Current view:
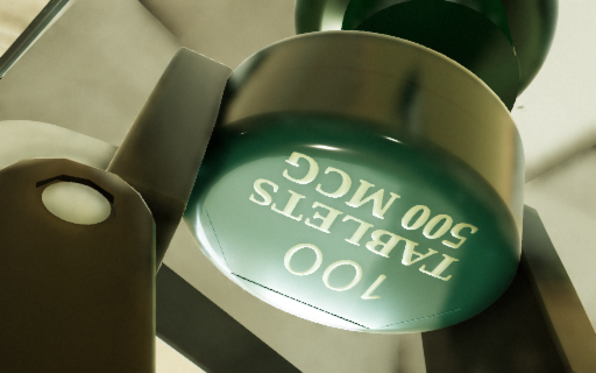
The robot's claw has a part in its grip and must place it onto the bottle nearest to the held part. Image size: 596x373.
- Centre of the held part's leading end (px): (364, 153)
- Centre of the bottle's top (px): (423, 87)
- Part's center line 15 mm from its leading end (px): (338, 247)
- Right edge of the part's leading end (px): (523, 174)
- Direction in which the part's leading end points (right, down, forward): [0.25, -0.75, 0.61]
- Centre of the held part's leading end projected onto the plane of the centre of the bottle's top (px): (375, 45)
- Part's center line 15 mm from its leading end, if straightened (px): (356, 230)
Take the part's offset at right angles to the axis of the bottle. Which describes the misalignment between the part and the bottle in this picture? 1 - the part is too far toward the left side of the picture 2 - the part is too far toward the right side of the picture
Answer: 1
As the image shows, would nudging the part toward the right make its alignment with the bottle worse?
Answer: No
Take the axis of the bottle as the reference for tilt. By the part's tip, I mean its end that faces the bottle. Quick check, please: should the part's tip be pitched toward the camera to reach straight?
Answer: No
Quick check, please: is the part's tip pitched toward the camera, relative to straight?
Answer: Yes
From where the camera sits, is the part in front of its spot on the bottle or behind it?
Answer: in front
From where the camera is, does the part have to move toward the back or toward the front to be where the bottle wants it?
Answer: back
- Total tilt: 15°
